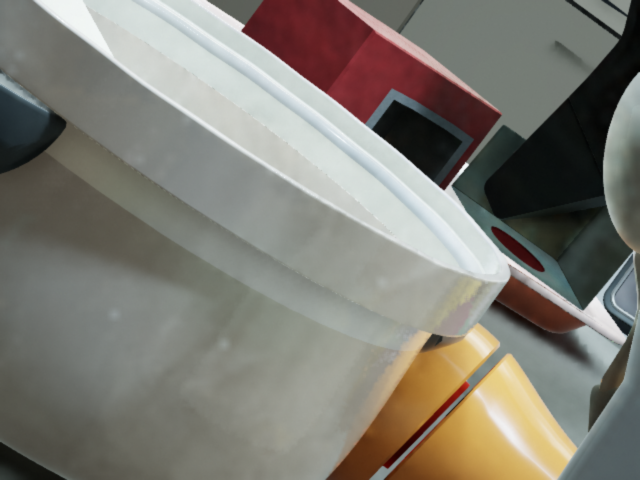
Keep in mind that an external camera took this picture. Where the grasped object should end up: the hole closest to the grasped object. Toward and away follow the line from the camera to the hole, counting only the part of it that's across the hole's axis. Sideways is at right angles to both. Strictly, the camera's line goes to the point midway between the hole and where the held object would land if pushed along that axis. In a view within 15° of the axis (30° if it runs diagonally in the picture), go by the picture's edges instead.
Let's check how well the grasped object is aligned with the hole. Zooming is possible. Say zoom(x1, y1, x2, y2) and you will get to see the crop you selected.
zoom(250, 0, 640, 390)
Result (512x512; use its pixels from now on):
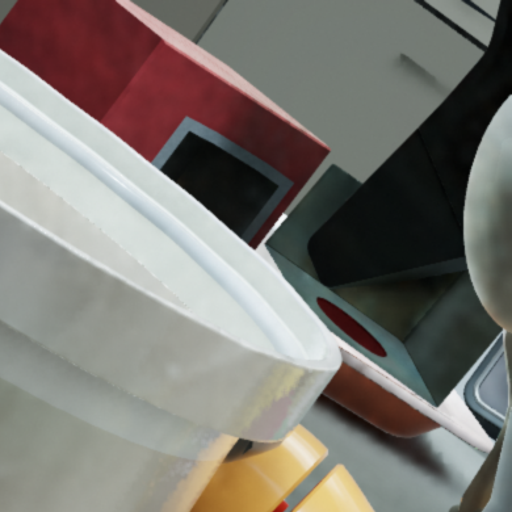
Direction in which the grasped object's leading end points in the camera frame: [-0.71, -0.54, 0.46]
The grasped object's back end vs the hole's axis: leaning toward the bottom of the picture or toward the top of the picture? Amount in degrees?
3.9 degrees up
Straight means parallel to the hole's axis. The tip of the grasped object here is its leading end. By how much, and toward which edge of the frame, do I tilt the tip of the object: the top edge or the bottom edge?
3.9° toward the top edge
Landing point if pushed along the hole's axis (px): (219, 158)
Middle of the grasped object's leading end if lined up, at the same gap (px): (298, 283)
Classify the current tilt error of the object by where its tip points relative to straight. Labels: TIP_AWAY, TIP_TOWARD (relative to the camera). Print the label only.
TIP_TOWARD
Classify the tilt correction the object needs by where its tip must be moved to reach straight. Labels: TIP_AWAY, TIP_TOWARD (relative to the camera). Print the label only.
TIP_AWAY
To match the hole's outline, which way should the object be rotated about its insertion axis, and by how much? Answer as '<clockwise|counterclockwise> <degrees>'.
counterclockwise 13.9
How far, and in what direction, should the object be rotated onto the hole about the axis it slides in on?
13.9 degrees counterclockwise
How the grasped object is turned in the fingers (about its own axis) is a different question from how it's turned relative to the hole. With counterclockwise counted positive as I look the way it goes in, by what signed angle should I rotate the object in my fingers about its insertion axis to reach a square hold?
13.8°
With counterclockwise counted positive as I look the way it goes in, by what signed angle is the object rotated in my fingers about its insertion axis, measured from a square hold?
-13.8°
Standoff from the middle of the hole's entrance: 3.13 cm
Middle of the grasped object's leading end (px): (317, 238)
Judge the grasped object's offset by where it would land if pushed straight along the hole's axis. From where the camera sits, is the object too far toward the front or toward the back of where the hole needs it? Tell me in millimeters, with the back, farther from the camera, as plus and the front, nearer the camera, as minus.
-5.7 mm
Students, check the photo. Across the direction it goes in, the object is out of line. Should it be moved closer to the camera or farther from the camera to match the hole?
Farther
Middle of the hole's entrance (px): (202, 202)
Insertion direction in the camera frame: [-0.62, -0.55, 0.56]
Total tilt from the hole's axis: 7.9 degrees
